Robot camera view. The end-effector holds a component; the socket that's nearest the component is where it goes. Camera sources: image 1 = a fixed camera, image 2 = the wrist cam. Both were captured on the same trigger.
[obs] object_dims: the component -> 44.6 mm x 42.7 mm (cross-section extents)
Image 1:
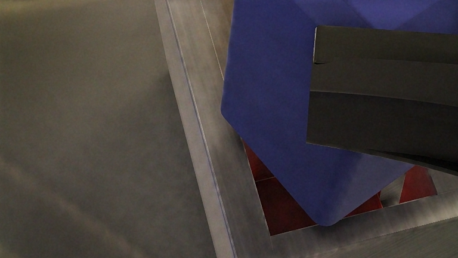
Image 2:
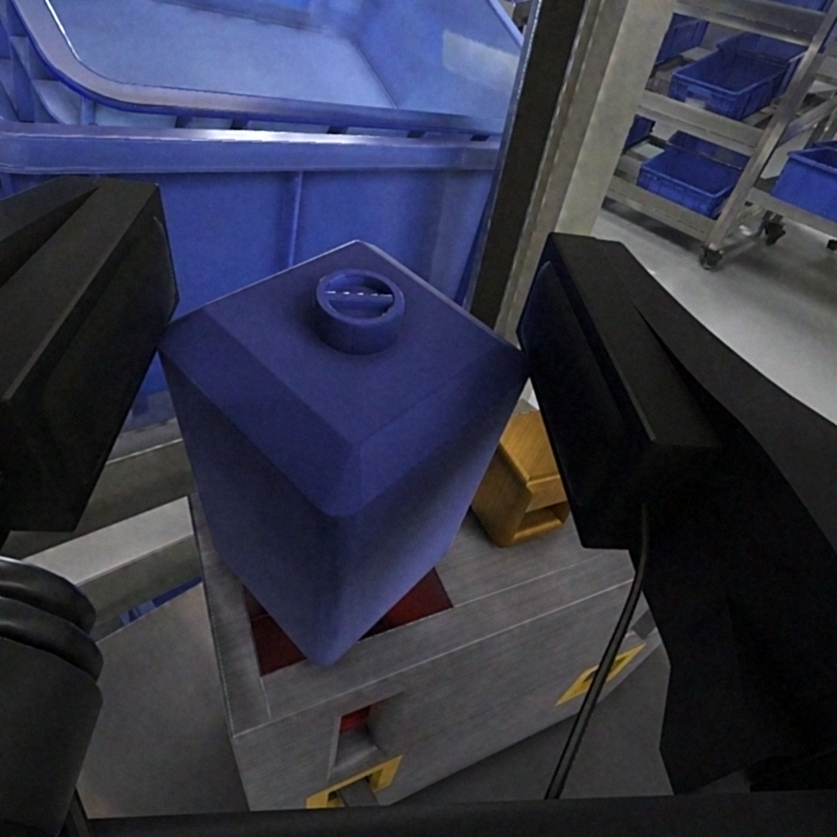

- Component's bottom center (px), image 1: (328, 126)
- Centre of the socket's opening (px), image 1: (327, 138)
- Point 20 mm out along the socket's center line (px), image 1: (330, 100)
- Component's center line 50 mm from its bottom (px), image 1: (366, 13)
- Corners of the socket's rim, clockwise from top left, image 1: (226, 86), (379, 50), (437, 194), (269, 236)
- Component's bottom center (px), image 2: (334, 543)
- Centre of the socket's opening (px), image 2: (334, 558)
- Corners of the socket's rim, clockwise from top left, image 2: (224, 513), (387, 474), (453, 607), (260, 675)
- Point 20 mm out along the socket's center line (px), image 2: (338, 512)
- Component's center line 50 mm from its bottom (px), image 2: (347, 419)
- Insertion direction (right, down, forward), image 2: [-0.15, 0.72, 0.68]
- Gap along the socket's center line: 7 mm
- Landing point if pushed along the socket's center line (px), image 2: (333, 559)
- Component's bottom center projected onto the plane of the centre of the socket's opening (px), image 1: (327, 139)
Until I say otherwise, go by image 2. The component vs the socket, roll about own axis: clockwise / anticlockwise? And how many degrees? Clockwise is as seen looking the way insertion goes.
Anticlockwise, 24.1°
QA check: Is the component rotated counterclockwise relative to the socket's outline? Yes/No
Yes
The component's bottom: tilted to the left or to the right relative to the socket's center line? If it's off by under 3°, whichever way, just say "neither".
neither
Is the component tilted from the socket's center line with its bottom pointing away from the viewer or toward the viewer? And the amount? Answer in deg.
Away, 7.3°
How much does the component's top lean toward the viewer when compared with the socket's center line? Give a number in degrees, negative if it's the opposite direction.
7.3
